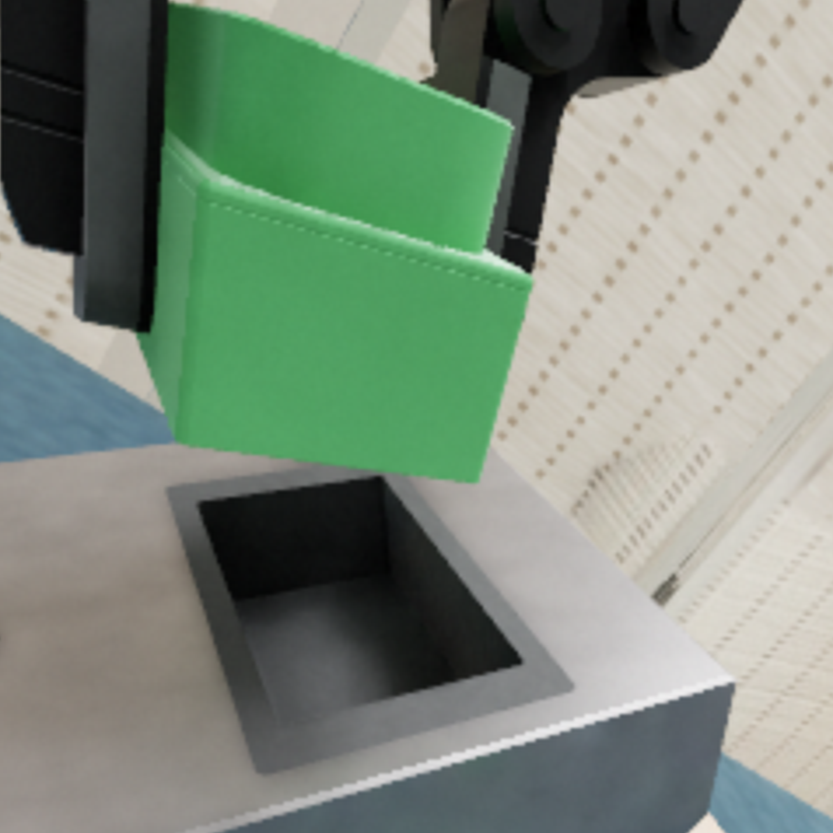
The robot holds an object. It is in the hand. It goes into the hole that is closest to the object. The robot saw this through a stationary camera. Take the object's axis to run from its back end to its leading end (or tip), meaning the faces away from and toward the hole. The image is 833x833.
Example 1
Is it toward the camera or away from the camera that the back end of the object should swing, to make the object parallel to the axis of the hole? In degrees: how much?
3 degrees toward
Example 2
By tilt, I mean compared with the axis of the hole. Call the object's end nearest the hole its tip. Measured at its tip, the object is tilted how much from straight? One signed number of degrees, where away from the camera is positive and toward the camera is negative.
-3°
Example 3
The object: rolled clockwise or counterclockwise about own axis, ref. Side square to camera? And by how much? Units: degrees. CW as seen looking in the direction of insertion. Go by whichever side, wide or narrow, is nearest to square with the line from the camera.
14 degrees counterclockwise
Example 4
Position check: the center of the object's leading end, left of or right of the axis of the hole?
Left
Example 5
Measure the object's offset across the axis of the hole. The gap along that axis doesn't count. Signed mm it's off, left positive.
5.1 mm
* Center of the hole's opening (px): [341, 573]
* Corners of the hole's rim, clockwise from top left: [195, 501], [381, 475], [526, 664], [278, 726]
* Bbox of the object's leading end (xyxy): [113, 279, 481, 485]
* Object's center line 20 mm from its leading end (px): [300, 202]
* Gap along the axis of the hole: 31.5 mm
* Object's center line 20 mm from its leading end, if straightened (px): [250, 195]
